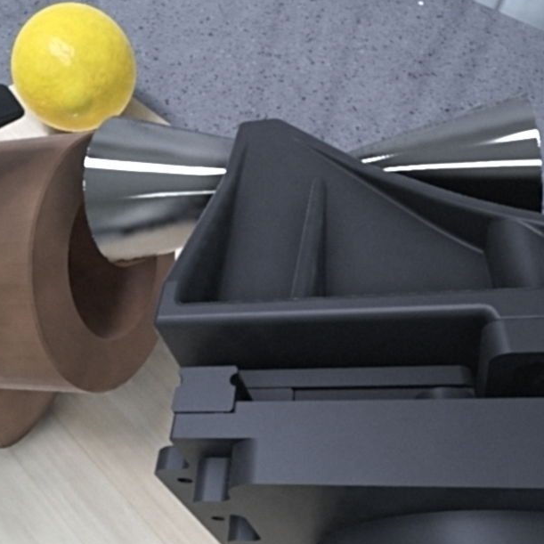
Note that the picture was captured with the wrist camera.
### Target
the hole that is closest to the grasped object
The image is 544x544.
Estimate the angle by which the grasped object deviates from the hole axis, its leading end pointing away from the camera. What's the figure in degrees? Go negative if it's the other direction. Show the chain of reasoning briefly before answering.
If it were straight, the grasped object would be seen about 58° from end-on
It's seen about 62° from end-on
Its back end leans 62 - 58 = 4° away from the camera, so its leading end points towards the camera
Final answer: -4

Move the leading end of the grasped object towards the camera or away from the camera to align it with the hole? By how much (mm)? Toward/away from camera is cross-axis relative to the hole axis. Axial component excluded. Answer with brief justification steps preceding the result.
Leading end at (123, 190), hole at (118, 256)
Gap along the axis ≈ 7.2 mm
Pushed straight in, it lands at (102, 191)
Its miss has a component of 14.5 px towards the camera
Scale that way ≈ 1.81 px/mm
Offset = 14.5 / 1.81 = 8.0 mm
Final answer: 8.0 mm away
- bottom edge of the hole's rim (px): (119, 337)
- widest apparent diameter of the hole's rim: 163 px
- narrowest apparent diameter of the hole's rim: 89 px
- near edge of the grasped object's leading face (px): (81, 187)
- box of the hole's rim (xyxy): [67, 177, 157, 339]
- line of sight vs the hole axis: 58 degrees
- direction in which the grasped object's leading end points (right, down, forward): [-0.97, 0.07, 0.22]
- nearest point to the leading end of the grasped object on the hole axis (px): (138, 256)
